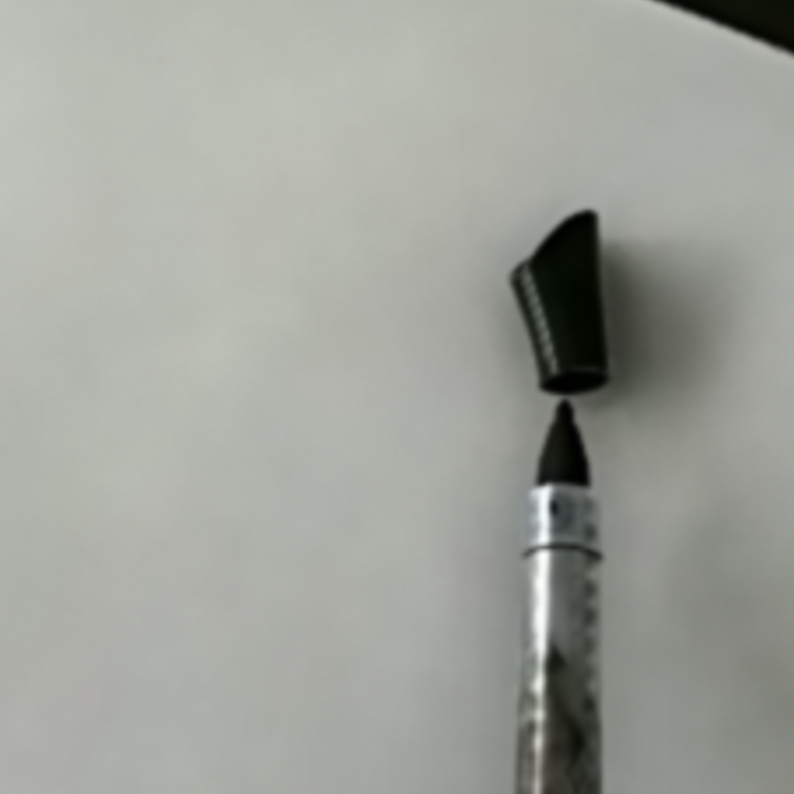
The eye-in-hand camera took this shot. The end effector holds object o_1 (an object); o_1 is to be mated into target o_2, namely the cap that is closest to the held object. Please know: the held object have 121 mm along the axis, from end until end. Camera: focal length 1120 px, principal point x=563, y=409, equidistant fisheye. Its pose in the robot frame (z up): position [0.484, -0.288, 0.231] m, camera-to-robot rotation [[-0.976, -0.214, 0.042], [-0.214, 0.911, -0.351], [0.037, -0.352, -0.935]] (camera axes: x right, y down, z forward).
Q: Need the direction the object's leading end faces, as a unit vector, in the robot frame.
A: [0.19, -0.96, -0.20]
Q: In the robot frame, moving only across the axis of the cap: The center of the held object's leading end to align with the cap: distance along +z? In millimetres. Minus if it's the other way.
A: -7
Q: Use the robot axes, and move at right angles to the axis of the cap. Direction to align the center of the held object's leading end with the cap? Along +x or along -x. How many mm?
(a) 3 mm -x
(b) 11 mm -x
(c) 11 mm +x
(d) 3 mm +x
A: a
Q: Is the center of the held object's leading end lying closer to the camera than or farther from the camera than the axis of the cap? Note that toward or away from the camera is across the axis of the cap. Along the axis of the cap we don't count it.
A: closer
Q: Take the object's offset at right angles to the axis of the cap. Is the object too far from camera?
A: No
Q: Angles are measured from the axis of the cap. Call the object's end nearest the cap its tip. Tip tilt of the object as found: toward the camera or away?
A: As found, the tip is tilted 13° away from the camera.
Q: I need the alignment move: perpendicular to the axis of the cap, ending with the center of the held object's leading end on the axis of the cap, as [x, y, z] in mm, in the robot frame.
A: [-3.2, -1.2, -6.9]
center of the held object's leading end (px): x=564, y=399
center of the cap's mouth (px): x=575, y=382
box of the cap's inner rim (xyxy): [543, 370, 607, 393]
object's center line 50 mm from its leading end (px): x=560, y=629
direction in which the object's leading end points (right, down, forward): [0.01, -0.85, 0.53]
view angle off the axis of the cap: 69°
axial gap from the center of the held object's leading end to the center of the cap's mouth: 6 mm
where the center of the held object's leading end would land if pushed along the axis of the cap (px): x=560, y=371
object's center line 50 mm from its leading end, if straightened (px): x=592, y=642
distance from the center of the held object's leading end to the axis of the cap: 8 mm
